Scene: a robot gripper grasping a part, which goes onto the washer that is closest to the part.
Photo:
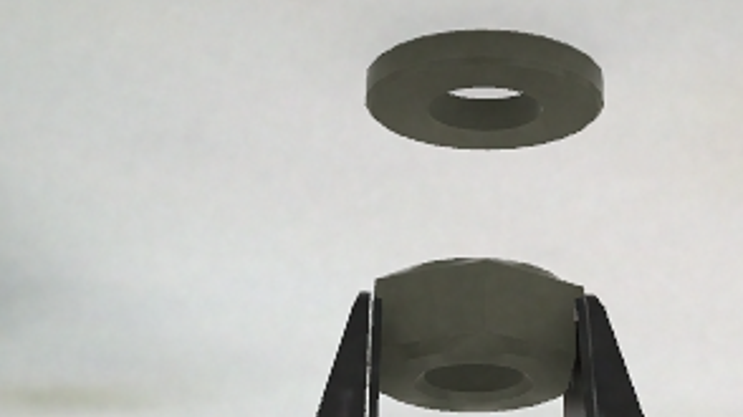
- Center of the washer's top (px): (484, 109)
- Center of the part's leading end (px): (474, 293)
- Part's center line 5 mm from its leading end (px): (474, 362)
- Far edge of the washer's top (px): (484, 152)
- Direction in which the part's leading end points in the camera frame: [-0.01, -0.88, 0.47]
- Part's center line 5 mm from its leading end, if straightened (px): (474, 364)
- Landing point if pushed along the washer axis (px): (476, 101)

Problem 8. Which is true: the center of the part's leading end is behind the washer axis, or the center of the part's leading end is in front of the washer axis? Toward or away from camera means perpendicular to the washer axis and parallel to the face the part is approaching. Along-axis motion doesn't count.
In front

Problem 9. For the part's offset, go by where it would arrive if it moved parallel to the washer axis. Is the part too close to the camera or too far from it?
Too close

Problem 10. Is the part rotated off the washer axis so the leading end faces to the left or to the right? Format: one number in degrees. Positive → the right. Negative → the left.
0

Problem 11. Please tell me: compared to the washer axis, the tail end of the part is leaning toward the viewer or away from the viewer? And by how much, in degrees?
Toward, 5 degrees
